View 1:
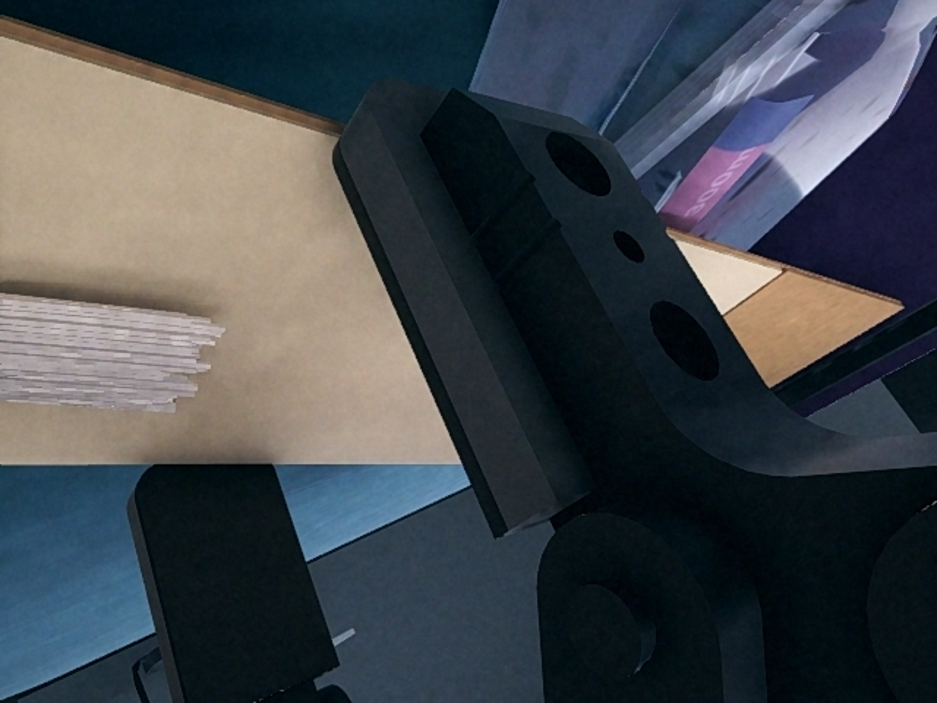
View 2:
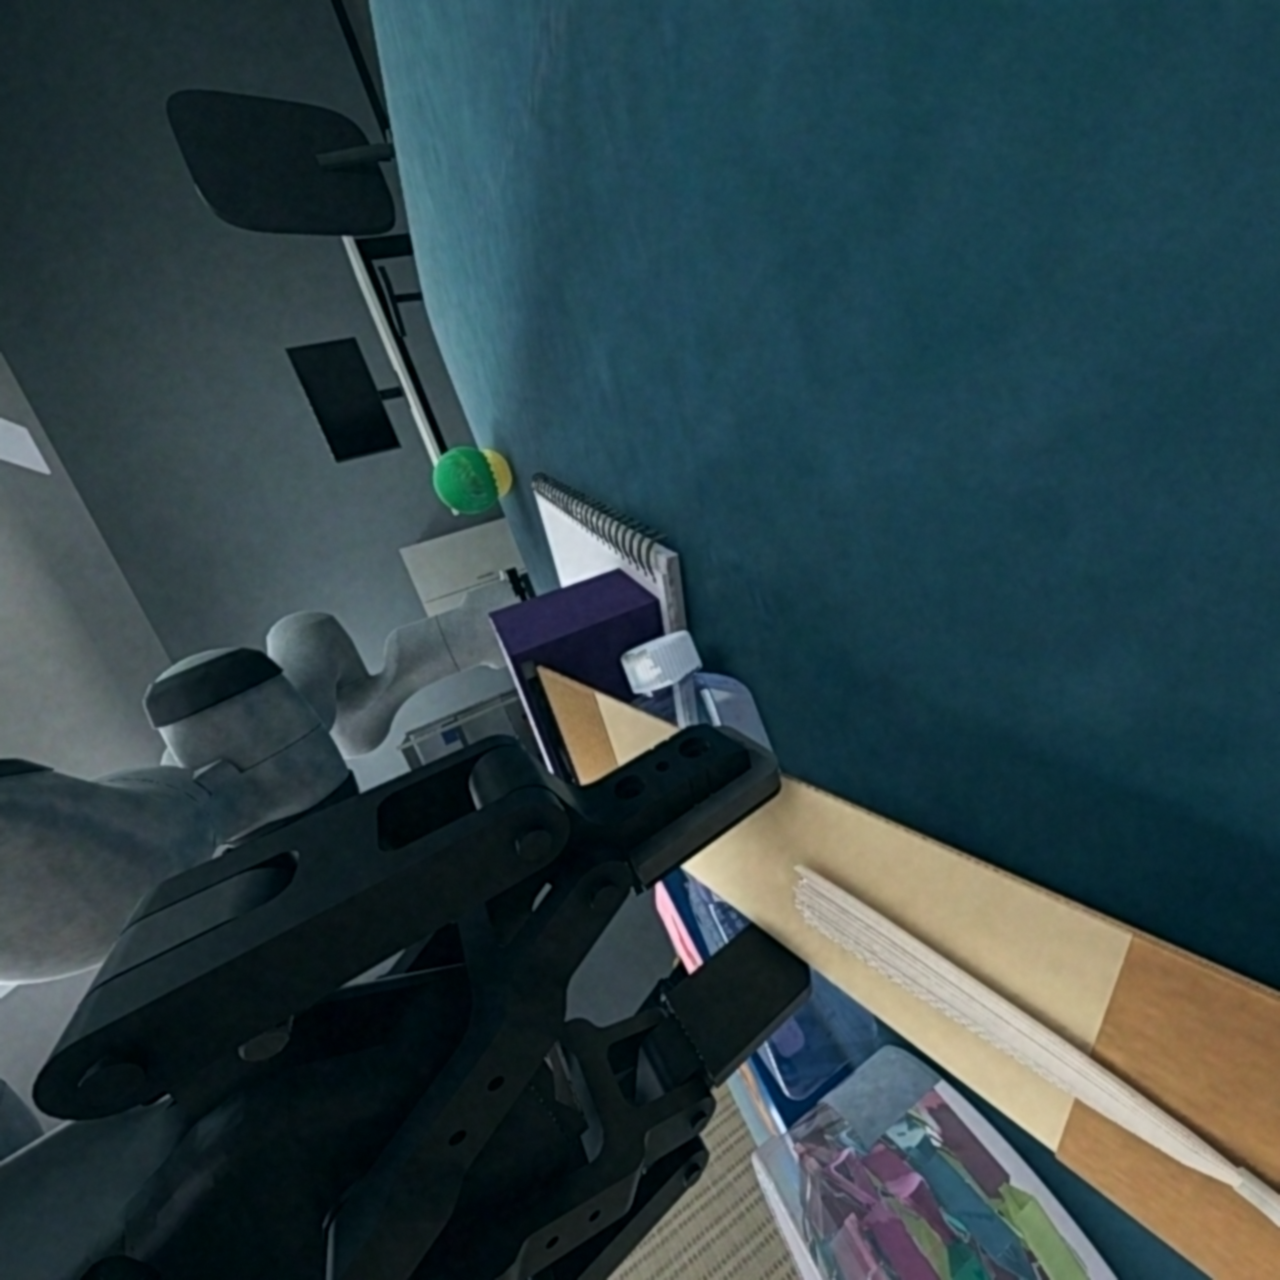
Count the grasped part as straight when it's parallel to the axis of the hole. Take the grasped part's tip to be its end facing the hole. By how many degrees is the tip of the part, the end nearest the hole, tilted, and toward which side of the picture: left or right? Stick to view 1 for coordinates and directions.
17.1° to the right
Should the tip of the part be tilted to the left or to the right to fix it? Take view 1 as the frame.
The tip should be tilted to the left.
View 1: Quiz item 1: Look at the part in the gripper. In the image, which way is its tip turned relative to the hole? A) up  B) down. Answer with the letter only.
B
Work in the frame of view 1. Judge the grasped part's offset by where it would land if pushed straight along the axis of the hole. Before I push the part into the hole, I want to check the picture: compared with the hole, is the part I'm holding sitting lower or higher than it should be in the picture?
lower
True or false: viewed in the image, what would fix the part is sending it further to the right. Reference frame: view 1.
True
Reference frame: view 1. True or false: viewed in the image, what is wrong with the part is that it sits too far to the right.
False
